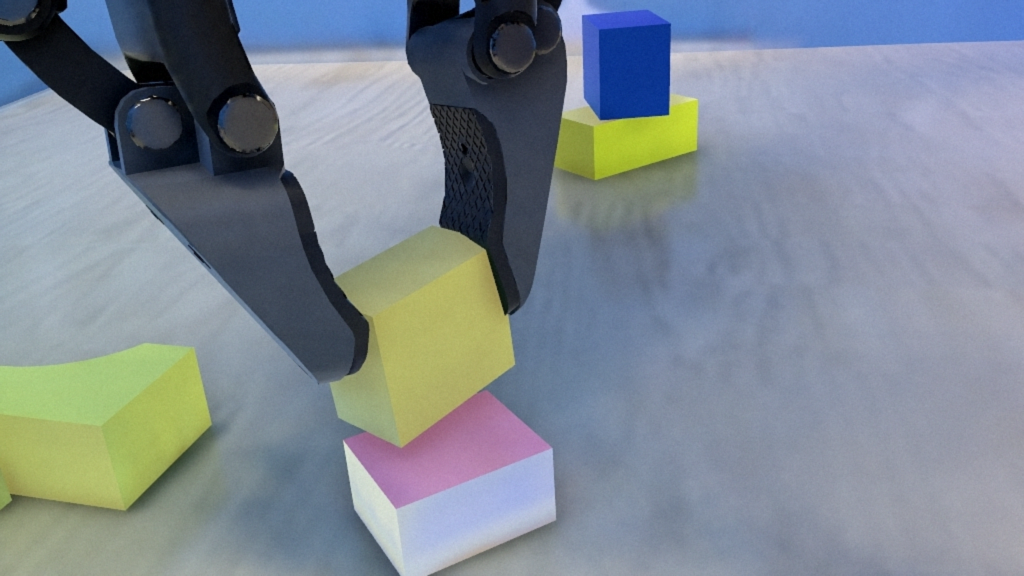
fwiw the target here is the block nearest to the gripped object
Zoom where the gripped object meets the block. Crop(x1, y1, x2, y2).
crop(290, 150, 650, 510)
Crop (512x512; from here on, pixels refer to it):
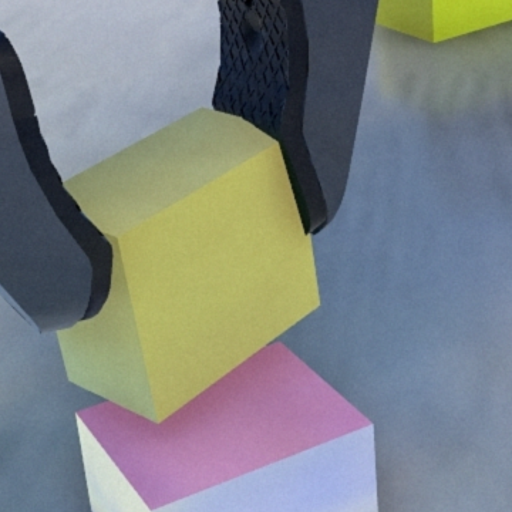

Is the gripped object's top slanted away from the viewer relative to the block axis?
no

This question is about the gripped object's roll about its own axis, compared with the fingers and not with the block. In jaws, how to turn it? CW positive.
+19°

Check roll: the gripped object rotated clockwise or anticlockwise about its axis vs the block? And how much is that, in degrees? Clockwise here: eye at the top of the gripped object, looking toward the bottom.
anticlockwise, 19°

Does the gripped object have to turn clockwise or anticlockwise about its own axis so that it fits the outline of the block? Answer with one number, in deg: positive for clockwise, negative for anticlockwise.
+19

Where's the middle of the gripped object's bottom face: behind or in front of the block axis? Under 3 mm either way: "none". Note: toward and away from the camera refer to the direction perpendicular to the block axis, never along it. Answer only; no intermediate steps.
behind

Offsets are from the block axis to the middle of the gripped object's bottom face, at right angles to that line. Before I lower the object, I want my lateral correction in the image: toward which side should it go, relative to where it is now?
The right.

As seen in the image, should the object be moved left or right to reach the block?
Right

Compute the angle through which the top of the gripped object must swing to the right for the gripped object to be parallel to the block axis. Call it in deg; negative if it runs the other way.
+4

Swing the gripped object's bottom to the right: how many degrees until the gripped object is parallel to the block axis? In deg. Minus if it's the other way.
-4
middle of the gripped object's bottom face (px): (197, 341)
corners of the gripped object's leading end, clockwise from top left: (68, 380), (230, 272), (320, 305), (158, 424)
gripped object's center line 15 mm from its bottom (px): (178, 243)
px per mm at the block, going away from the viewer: 4.6
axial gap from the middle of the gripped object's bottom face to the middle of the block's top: 4 mm
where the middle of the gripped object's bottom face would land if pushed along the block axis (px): (200, 365)
